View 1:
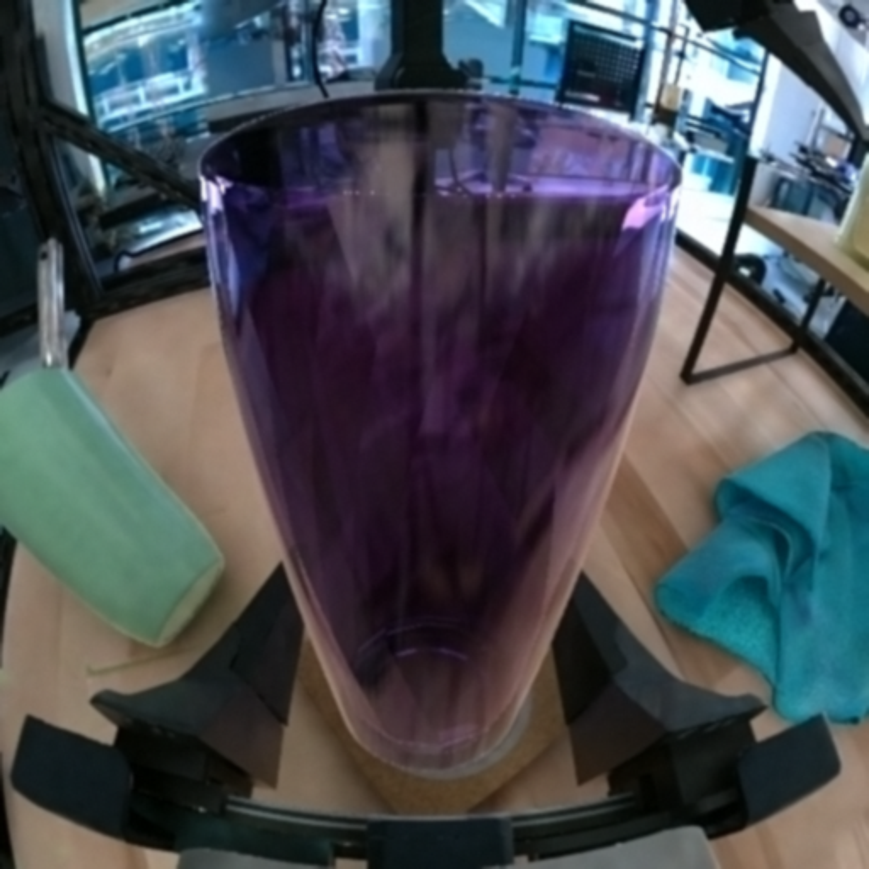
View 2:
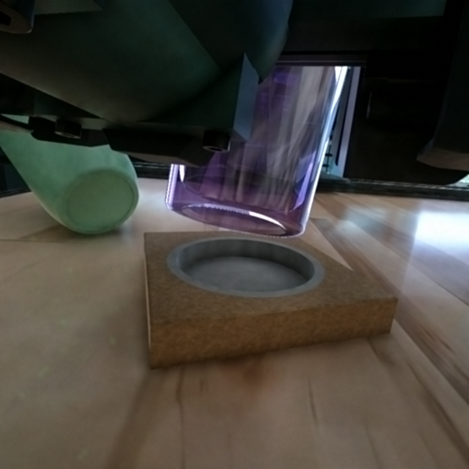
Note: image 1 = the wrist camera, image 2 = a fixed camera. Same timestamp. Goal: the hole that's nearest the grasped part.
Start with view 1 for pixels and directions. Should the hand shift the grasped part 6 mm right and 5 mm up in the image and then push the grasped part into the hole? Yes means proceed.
No. Swing the grasped part's back end 25° down in the image, pivoting on its bottom. Then make that move, and push it straight in.
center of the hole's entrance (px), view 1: (442, 692)
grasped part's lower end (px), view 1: (429, 696)
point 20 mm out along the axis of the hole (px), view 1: (444, 684)
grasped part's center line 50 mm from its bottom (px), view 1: (431, 602)
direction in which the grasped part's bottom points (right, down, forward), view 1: [-0.02, 0.92, 0.40]
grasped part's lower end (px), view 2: (233, 221)
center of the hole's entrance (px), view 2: (245, 259)
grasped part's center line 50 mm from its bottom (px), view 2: (255, 118)
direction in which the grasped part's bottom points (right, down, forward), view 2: [-0.20, 0.97, -0.13]
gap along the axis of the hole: 19 mm
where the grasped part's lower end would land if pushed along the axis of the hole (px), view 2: (230, 260)
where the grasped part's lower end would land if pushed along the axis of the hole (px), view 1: (428, 702)
